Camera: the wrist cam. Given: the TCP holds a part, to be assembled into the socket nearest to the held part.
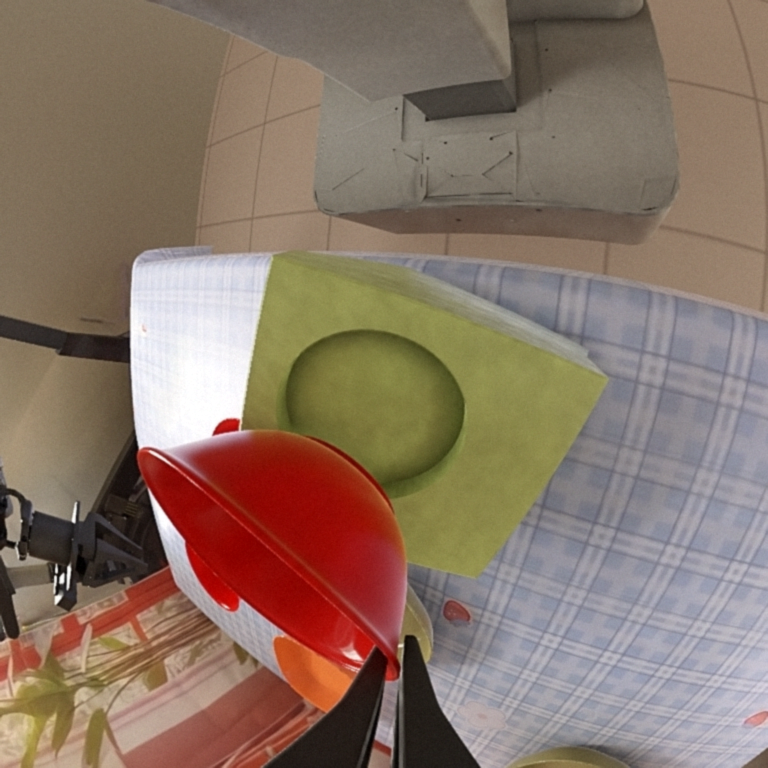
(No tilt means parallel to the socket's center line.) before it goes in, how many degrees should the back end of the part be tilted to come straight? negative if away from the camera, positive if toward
+18°
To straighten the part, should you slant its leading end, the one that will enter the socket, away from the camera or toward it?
away
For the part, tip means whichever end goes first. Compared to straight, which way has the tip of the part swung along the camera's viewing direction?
Toward the camera
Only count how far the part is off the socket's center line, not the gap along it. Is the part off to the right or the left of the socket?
It's off to the left.
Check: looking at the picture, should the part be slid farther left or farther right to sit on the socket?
Farther right
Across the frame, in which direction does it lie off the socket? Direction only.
left
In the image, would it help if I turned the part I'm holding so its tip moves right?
No
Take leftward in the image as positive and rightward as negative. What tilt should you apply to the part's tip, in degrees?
20°
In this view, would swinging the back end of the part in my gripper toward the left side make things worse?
Yes
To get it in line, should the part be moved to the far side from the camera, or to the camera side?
To the camera side, 20.7 mm.
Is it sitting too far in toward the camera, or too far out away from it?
Too far out away from it
